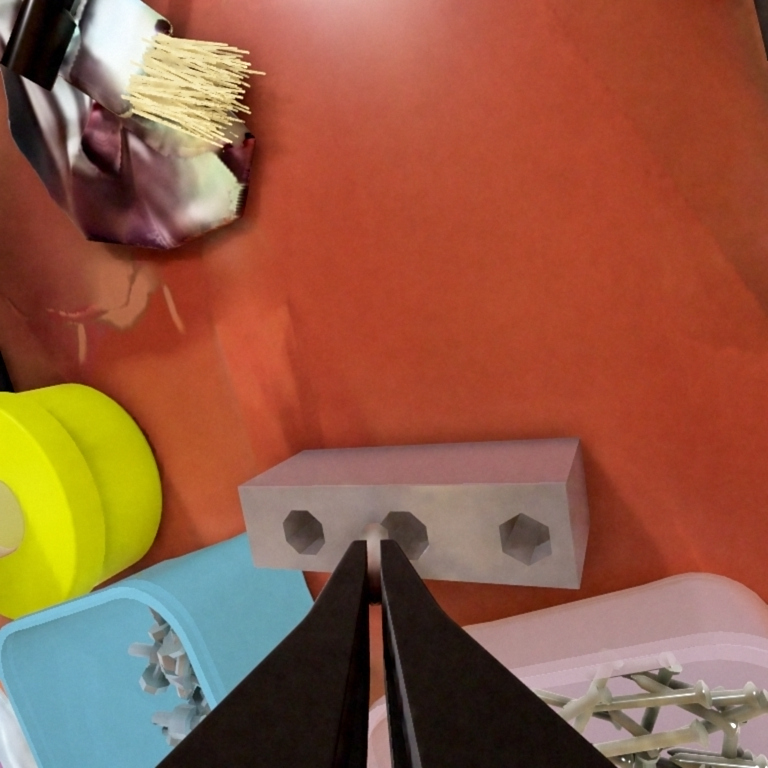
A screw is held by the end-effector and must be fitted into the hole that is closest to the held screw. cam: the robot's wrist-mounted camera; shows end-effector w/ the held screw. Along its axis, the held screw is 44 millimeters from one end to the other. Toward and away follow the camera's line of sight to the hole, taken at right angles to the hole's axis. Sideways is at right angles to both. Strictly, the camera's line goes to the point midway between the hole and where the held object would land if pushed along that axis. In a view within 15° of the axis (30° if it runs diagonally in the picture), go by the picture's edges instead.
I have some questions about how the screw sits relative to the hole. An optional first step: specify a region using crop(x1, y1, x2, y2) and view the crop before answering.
crop(270, 440, 510, 680)
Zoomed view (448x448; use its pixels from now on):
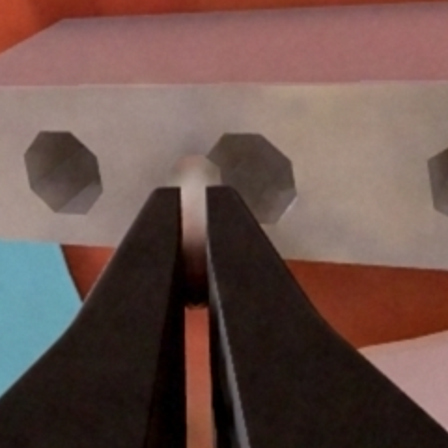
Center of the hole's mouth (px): (249, 178)
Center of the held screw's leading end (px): (194, 180)
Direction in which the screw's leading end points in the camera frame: [-0.02, 0.02, 1.00]
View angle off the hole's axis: 34°
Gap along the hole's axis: 2.7 mm
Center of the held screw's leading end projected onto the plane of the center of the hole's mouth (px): (202, 172)
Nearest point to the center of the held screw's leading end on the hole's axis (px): (242, 187)

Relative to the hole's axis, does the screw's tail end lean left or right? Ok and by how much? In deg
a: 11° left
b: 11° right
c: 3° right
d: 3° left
b

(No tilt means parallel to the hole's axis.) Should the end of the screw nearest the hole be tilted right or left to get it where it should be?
right

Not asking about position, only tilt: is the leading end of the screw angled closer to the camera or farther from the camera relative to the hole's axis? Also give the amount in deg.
26° farther

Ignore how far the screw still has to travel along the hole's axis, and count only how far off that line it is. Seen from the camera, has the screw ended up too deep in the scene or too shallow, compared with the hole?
Too deep
